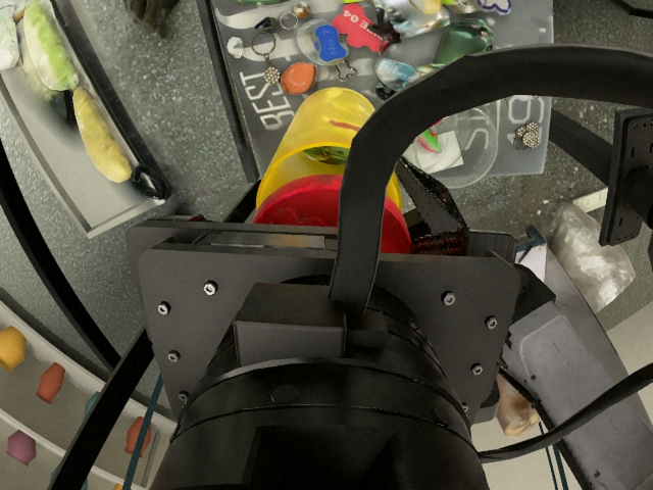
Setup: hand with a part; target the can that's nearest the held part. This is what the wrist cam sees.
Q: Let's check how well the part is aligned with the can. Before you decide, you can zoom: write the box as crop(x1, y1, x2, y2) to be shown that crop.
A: crop(170, 110, 440, 380)
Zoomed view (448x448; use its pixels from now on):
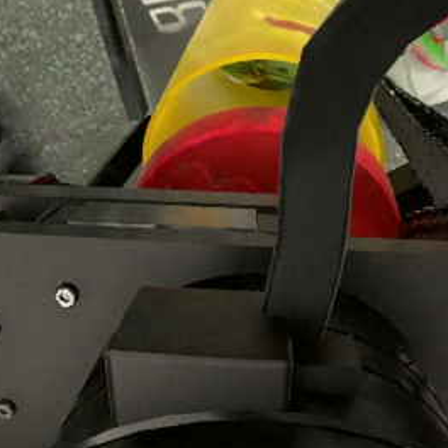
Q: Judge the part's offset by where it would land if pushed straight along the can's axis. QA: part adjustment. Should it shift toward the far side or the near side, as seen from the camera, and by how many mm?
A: Near side, 13.3 mm
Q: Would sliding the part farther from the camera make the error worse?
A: Yes
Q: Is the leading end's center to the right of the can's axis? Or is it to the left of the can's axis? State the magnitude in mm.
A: right, 1.0 mm
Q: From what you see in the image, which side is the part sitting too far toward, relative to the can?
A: The right
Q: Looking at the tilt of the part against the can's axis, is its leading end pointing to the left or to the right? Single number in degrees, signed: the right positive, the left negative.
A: -1
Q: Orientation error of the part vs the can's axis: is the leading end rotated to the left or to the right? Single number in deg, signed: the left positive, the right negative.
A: 1
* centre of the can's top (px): (263, 170)
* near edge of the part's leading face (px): (270, 106)
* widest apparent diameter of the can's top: 244 px
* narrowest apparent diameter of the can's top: 209 px
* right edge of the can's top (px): (385, 178)
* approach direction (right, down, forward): [0.04, -0.61, 0.79]
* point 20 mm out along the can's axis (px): (261, 204)
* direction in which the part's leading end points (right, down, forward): [0.03, -0.60, 0.80]
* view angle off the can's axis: 32 degrees
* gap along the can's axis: 14.8 mm
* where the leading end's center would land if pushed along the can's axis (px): (264, 202)
